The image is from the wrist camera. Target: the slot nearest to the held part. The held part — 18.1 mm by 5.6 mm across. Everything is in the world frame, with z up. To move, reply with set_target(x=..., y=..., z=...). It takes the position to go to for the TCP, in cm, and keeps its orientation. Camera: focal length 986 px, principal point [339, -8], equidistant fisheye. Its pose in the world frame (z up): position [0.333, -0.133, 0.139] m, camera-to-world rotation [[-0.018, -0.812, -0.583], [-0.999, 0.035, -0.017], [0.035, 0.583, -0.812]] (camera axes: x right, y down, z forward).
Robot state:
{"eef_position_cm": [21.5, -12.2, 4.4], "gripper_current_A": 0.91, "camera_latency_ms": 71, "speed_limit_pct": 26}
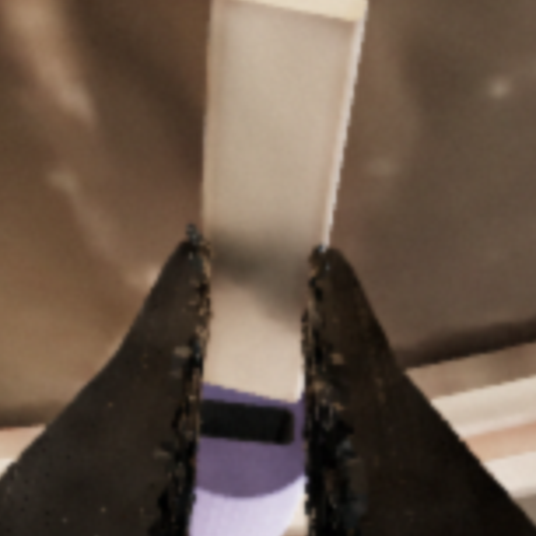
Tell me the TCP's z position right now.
4.4
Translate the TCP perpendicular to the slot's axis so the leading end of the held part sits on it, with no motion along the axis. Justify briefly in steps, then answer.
Now at [21.5, -12.2, 4.4]
Move by [0.0, 0.0, -0.3]
x: 21.5 + 0.0 = 21.5
y: -12.2 + 0.0 = -12.2
z: 4.4 - 0.3 = 4.1
Answer: set_target(x=21.5, y=-12.2, z=4.1)
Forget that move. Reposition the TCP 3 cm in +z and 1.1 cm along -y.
set_target(x=21.5, y=-13.3, z=7.4)
